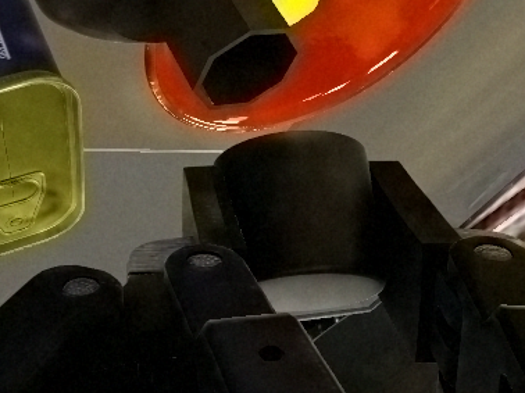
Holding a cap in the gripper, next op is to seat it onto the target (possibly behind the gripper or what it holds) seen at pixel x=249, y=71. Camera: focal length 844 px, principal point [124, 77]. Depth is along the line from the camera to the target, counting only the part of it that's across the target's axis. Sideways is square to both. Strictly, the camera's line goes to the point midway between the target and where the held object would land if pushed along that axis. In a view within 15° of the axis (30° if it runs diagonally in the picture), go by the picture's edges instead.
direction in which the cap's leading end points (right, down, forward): [-0.02, -0.88, 0.48]
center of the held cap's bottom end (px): [288, 161]
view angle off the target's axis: 57 degrees
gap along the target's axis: 19.8 mm
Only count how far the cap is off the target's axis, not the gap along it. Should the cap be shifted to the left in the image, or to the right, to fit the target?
It should be shifted to the right.
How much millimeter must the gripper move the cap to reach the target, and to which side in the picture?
2.7 mm to the right
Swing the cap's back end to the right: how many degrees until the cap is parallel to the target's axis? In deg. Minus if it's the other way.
22
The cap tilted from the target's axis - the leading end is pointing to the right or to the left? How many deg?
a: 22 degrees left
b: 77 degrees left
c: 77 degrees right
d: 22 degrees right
d
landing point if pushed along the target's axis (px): [244, 88]
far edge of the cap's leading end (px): [305, 186]
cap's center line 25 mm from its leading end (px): [303, 286]
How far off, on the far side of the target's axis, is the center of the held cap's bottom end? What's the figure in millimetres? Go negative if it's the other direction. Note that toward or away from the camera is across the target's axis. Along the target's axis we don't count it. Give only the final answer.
4.9
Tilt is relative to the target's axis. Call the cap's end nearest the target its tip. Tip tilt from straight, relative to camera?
2° toward the camera.
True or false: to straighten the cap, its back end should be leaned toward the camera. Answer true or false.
true
